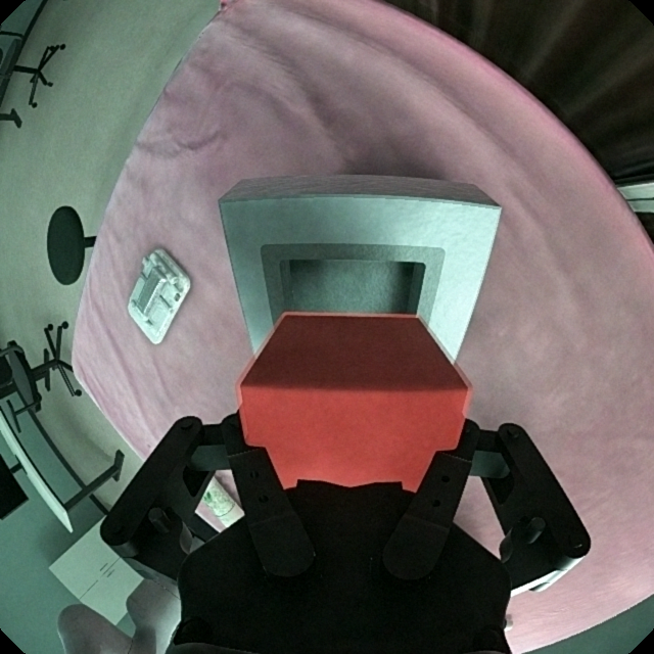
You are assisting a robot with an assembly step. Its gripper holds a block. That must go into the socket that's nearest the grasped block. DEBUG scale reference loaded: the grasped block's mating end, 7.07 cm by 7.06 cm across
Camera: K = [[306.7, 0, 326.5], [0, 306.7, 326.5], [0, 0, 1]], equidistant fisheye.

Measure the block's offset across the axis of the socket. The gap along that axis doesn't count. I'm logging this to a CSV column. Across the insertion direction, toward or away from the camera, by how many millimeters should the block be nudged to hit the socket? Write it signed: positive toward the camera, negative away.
19

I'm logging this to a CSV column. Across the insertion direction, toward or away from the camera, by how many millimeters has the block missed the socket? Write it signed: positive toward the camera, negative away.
-19

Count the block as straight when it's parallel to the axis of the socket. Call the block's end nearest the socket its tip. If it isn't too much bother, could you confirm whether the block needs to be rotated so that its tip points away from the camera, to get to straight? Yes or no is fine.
No

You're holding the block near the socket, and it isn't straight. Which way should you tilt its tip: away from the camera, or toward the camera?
toward
